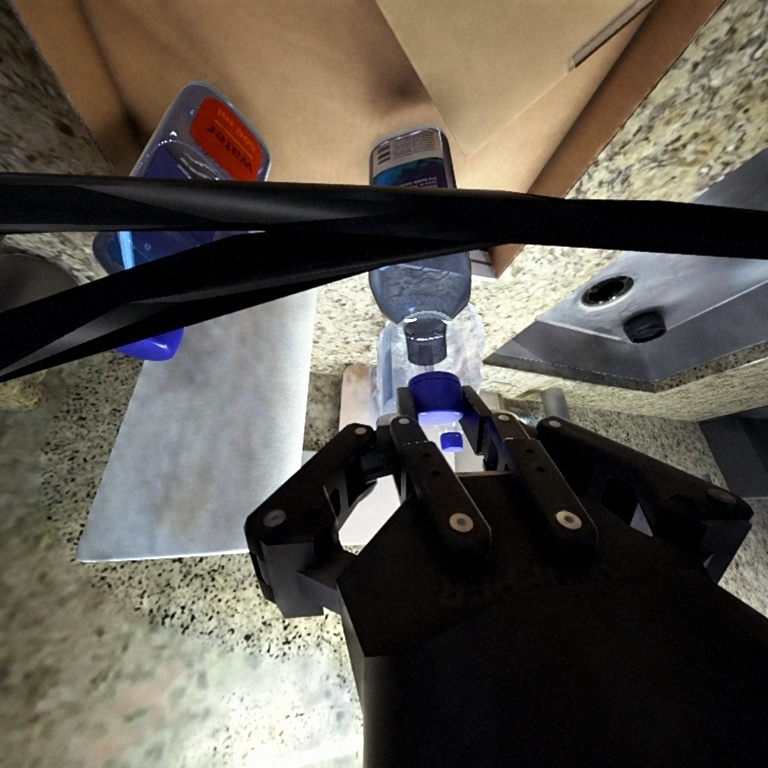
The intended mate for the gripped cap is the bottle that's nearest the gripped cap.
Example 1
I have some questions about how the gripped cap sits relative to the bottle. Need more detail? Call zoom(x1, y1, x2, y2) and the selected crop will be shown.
zoom(370, 330, 500, 460)
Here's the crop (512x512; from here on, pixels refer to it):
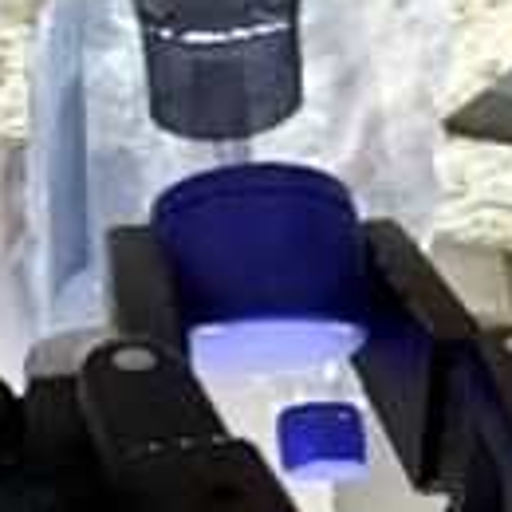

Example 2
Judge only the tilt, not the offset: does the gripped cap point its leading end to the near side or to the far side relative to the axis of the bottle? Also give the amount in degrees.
1° to the near side

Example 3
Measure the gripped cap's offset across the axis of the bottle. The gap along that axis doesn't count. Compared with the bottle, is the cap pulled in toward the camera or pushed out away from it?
Pushed out

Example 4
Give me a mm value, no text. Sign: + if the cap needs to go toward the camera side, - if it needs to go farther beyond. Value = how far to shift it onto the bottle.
4.9
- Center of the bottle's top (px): (225, 105)
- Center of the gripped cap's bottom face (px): (248, 203)
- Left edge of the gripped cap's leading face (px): (147, 212)
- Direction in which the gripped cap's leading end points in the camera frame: [-0.02, -0.92, 0.40]
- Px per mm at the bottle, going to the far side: 3.4
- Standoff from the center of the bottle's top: 1.37 cm
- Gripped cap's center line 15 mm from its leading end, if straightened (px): (258, 302)
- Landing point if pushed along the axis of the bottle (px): (240, 119)
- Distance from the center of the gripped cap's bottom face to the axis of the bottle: 0.52 cm
